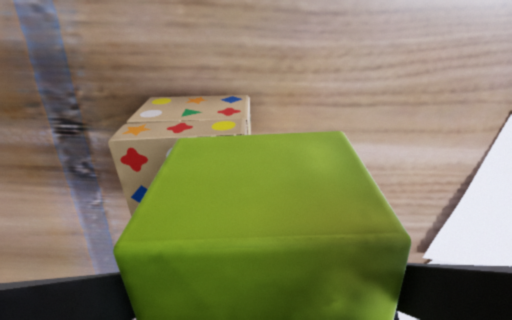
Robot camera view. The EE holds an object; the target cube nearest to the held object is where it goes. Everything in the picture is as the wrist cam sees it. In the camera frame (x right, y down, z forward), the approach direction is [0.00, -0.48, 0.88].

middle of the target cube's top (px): (186, 194)
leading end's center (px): (263, 201)
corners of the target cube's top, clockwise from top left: (105, 140), (245, 133), (253, 239), (138, 244)
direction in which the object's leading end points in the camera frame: [0.01, -0.46, 0.89]
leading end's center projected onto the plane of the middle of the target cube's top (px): (262, 181)
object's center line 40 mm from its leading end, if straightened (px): (266, 291)
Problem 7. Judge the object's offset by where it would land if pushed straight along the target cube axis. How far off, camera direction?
12.8 mm too close to the camera.
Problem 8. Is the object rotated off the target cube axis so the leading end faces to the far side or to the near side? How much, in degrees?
far side, 1°
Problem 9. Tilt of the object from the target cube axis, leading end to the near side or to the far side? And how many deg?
far side, 1°
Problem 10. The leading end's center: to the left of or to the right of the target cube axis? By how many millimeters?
right, 31.1 mm
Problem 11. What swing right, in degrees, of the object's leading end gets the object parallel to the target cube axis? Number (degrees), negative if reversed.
-1
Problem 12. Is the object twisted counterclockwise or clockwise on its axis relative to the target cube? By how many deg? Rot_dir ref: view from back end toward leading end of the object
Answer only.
0°
